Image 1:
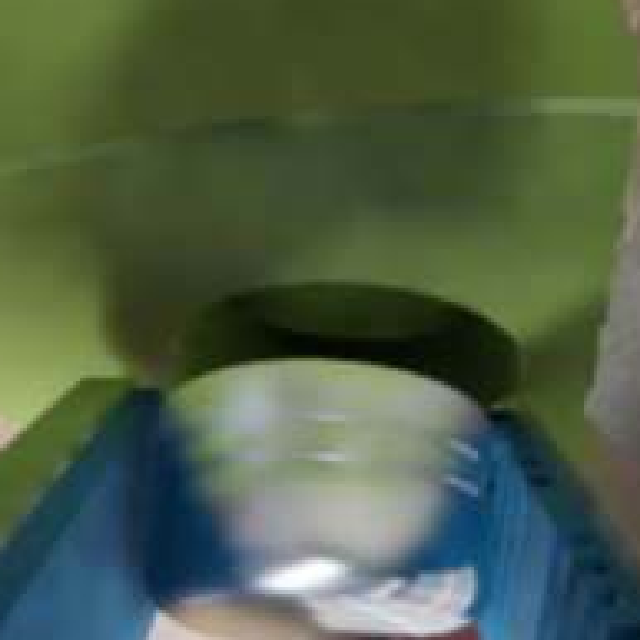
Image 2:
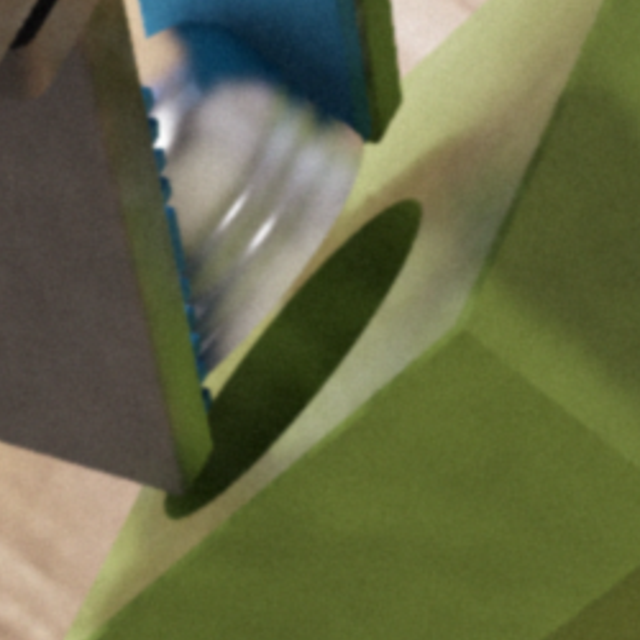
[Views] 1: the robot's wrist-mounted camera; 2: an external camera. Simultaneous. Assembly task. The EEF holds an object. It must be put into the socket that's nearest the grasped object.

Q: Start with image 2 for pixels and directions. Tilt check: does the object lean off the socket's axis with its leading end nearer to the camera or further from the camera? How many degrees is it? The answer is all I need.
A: Further, 3°

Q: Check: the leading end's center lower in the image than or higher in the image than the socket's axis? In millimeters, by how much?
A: Higher, 3.5 mm

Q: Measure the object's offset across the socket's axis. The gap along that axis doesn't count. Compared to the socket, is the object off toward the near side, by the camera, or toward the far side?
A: Toward the near side, 1.8 mm.
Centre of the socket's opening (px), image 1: (348, 369)
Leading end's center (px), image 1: (325, 434)
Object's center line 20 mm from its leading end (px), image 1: (314, 632)
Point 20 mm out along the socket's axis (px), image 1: (337, 550)
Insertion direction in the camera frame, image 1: [0.07, -0.97, 0.22]
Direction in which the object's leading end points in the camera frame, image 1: [0.05, -0.96, 0.27]
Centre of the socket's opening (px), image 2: (291, 358)
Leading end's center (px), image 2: (245, 273)
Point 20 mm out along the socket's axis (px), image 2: (126, 228)
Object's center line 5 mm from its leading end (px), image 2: (204, 240)
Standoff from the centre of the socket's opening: 8.9 mm
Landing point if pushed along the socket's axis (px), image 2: (318, 331)
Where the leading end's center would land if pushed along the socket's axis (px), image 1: (331, 355)
